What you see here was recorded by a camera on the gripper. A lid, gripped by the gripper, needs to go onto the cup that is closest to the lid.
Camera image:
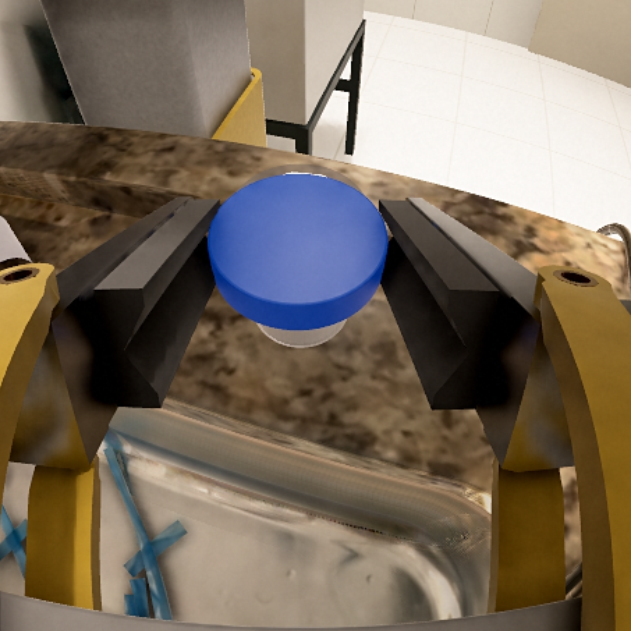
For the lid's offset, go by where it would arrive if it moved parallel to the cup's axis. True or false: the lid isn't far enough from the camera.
True
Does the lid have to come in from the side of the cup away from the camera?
No
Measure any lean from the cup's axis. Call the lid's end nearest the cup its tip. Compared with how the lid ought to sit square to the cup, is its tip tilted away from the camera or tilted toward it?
Toward it
